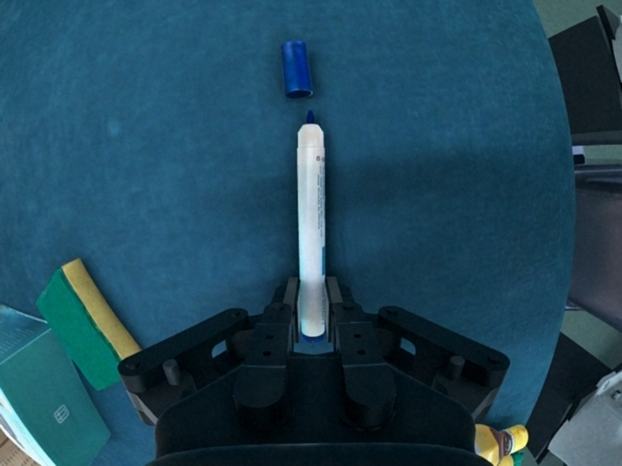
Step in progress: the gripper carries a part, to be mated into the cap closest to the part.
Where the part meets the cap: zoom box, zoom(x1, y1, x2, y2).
zoom(270, 70, 370, 170)
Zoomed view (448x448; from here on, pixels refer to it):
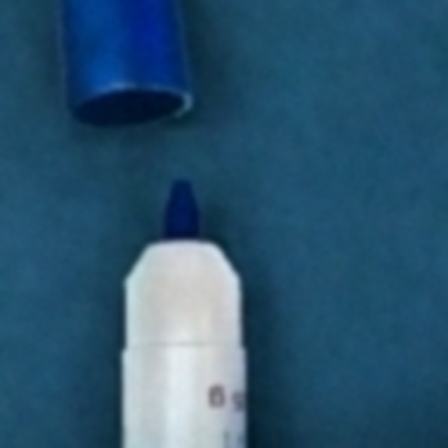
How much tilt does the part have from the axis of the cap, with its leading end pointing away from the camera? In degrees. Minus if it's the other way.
-1
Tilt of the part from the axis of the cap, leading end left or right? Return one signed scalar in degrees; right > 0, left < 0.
5
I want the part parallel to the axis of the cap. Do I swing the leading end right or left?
Left
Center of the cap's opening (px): (129, 108)
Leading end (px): (181, 181)
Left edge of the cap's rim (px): (71, 115)
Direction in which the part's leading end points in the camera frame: [-0.01, -0.98, -0.21]
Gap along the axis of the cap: 10.0 mm
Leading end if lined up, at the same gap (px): (137, 187)
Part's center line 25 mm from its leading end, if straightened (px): (204, 390)
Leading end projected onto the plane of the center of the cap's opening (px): (172, 102)
